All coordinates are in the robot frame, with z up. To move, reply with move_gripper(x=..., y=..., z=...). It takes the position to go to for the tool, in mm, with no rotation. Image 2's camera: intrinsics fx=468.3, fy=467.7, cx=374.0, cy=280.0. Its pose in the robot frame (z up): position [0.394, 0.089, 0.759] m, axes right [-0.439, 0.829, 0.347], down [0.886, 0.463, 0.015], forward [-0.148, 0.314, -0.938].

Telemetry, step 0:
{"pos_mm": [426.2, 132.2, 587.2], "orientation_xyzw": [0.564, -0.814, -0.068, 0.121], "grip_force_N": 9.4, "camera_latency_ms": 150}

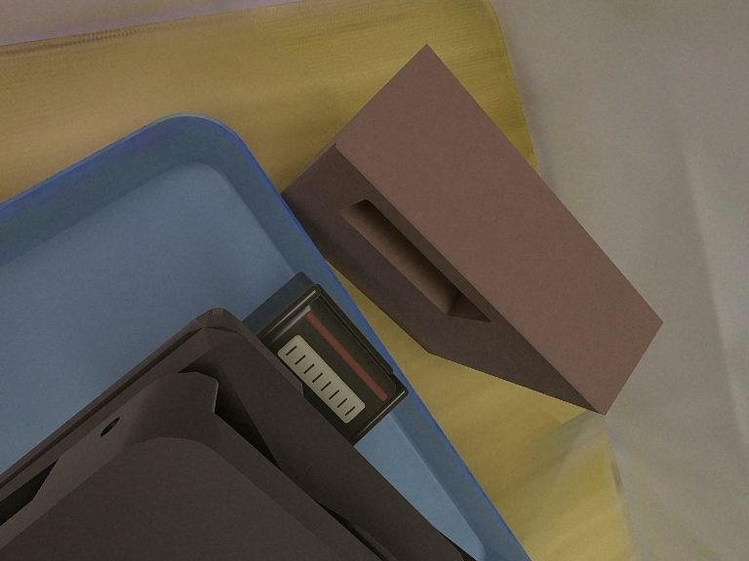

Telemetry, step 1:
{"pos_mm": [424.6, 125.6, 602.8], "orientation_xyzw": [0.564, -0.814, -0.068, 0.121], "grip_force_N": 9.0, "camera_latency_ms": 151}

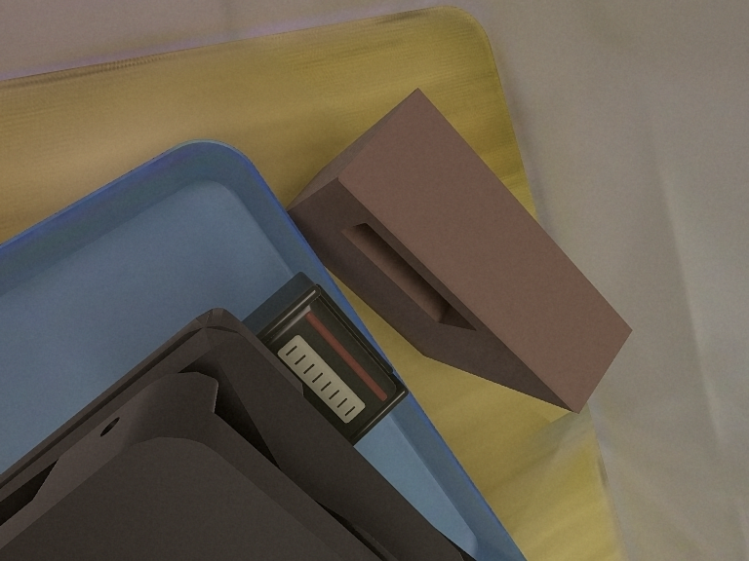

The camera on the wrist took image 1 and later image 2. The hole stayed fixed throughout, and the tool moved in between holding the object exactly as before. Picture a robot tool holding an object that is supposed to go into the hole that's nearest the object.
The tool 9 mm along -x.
move_gripper(x=415.6, y=125.6, z=602.8)
